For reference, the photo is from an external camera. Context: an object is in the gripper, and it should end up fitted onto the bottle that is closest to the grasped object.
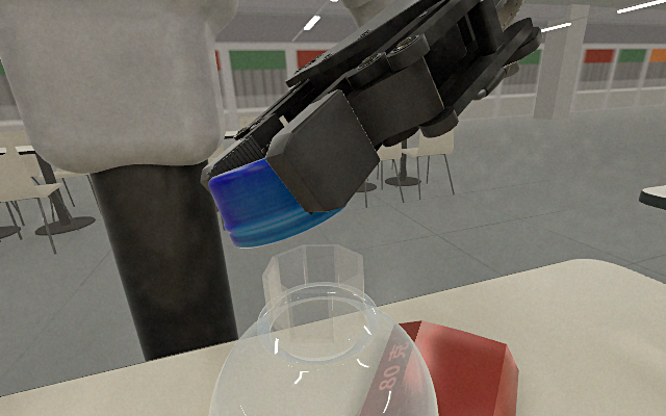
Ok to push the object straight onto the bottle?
Not yet. Swing the object's upper end 16 deg right and 6 deg closer to the camera, pivoting on its leading end. Shift the object 4.8 mm right and 6.4 mm closer to the camera. Then slide it straight on.

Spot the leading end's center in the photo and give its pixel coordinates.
(292, 219)

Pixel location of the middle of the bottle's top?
(314, 265)

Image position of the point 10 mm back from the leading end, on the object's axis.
(277, 184)

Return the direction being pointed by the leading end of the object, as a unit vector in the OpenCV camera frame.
[0.33, 0.91, 0.23]

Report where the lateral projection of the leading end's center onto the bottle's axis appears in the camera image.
(312, 227)

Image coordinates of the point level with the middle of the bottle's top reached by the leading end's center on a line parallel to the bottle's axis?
(295, 255)
